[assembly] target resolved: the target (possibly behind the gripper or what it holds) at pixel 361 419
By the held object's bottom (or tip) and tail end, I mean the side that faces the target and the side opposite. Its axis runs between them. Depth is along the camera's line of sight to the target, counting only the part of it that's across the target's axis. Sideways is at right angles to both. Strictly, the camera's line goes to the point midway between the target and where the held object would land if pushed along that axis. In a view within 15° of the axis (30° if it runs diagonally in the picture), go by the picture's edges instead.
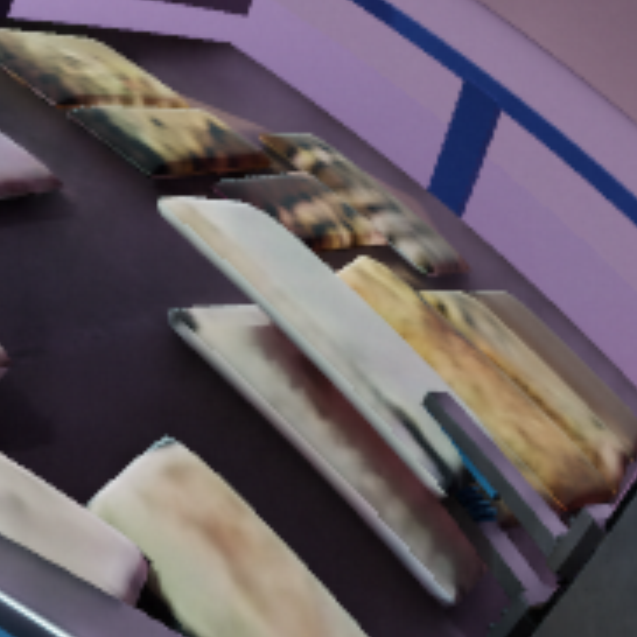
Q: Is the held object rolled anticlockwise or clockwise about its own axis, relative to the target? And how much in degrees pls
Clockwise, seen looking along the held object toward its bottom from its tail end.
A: 6° clockwise
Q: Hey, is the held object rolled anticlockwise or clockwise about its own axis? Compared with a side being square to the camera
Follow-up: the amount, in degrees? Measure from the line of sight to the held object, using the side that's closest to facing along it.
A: 19° clockwise
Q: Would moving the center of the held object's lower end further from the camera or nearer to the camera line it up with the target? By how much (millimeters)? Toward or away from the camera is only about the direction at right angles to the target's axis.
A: Can't tell exactly from this view: probably between 3 mm further and 23 mm further. I'd look again from closer, or from another side.
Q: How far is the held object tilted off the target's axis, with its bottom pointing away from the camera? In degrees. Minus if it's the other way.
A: -1
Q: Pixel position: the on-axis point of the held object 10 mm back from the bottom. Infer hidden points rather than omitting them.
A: [344, 323]
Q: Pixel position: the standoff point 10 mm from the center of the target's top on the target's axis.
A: [372, 400]
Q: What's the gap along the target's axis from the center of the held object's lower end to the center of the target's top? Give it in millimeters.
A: 23 mm
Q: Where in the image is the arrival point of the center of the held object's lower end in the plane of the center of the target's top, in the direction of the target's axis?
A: [308, 387]
